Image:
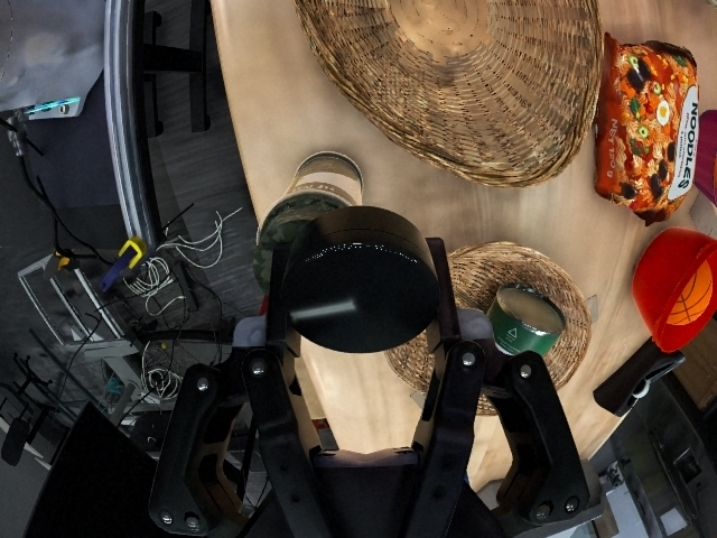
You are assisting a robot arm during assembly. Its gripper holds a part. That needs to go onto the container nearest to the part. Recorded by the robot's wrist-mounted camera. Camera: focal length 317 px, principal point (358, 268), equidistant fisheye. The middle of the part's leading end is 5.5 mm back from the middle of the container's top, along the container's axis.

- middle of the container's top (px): (306, 270)
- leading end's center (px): (360, 267)
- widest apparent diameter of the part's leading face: 141 px
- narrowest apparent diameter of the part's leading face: 109 px
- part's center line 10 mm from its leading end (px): (360, 287)
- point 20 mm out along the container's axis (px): (298, 302)
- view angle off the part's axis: 40°
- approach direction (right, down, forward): [-0.01, -0.51, 0.86]
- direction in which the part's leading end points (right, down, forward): [0.00, -0.64, 0.77]
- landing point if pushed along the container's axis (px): (359, 260)
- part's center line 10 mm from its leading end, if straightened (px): (360, 283)

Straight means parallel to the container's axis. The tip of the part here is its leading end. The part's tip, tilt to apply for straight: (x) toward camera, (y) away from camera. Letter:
y

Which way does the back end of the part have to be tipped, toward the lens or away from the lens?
Toward the lens

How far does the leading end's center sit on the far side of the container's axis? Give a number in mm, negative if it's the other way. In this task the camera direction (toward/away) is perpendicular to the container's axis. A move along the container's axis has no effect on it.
-7.1
